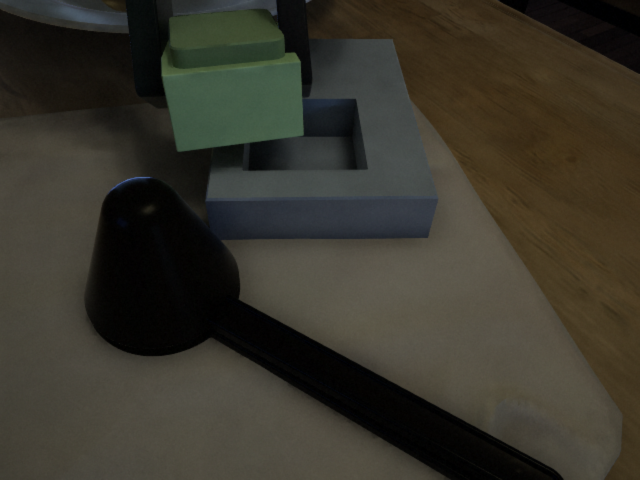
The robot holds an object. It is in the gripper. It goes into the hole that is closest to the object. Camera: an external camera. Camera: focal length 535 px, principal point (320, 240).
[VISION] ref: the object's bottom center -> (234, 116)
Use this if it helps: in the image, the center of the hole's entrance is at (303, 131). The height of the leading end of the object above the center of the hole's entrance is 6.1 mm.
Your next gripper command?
Tilt the object's rear end 2.1 degrees right and 9.6 degrees to the near side, pivoting on its bottom. Roll it 10.4 degrees clockwise, as seen from its rear end. Move the object 18.9 mm right and 0.8 mm to the far side. Then guide it straight in.

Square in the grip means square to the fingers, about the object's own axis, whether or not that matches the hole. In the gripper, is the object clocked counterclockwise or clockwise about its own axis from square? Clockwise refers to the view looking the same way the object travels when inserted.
Counterclockwise

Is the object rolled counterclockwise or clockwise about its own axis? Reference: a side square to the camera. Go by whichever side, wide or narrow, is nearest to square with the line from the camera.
Counterclockwise
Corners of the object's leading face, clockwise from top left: (173, 100), (281, 87), (304, 136), (177, 152)
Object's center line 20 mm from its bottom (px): (225, 42)
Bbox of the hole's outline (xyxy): [242, 98, 368, 170]
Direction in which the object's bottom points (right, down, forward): [0.02, 0.78, 0.62]
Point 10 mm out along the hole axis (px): (304, 101)
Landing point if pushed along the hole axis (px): (236, 135)
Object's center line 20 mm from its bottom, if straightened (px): (227, 48)
